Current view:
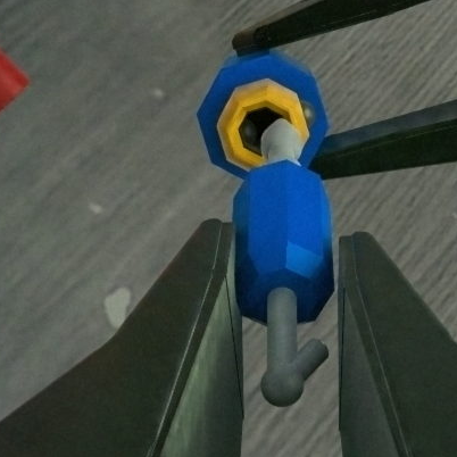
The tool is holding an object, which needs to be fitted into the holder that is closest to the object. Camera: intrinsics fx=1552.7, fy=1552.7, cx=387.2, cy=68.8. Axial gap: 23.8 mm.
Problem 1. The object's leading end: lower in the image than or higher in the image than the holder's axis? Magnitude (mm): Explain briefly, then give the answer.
Leading end at (281, 124), holder at (263, 131)
Gap along the axis ≈ 23.8 mm
Pushed straight in, it lands at (282, 103)
Its miss has a component of 28.3 px toward the top of the picture
Scale that way ≈ 7.89 px/mm
Offset = 28.3 / 7.89 = 3.6 mm
=> higher, 3.6 mm
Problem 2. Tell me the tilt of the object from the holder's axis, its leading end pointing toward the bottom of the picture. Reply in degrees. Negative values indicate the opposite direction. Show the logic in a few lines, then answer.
Leading end at (281, 124)
30 mm back along its center line: (281, 269)
If it were straight, that would be at (279, 161)
The difference has a component of 111.0 px toward the bottom of the picture
At about 10.7 px/mm, that's 111.0 / 10.7 = 10.4 mm
Its back end leans asin(10.4 / 30) = 20° that way, so its leading end points toward the top of the picture
=> -20
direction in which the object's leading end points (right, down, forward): [-0.06, -0.42, 0.91]
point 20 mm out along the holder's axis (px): (260, 152)
